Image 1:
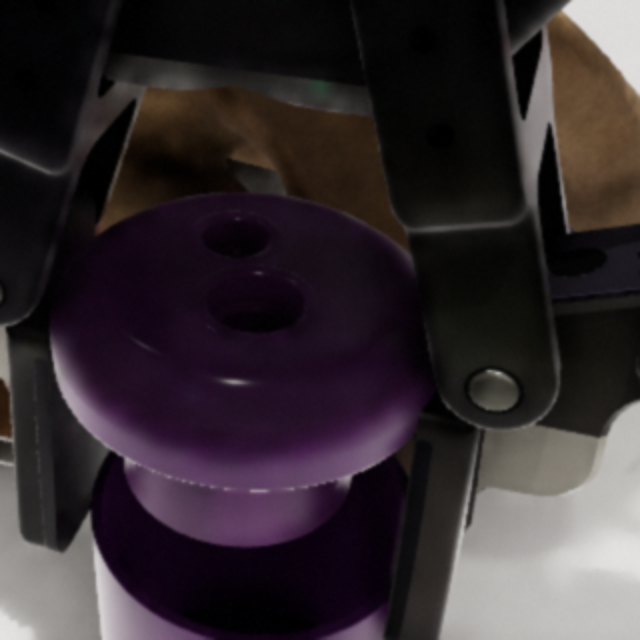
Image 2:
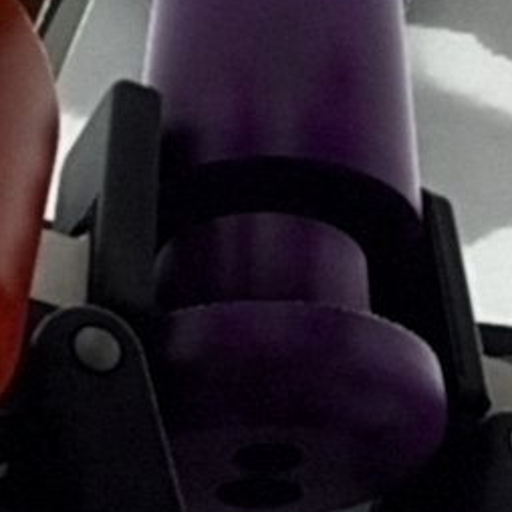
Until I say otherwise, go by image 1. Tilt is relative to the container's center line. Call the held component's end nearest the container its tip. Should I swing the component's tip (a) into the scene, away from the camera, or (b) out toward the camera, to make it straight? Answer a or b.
a

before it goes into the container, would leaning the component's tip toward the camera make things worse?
yes

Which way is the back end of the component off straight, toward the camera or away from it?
Away from the camera, by 3.9°.

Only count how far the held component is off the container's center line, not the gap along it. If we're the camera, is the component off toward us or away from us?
away from us

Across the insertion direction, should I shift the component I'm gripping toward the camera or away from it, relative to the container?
I should shift it toward the camera.

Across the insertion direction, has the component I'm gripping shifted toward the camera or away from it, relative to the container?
It has shifted away from the camera.

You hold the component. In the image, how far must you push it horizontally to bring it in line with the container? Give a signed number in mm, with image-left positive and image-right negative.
-2.3 mm

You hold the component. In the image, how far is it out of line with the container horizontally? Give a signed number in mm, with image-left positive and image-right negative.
+2.3 mm

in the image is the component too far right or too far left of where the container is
too far left
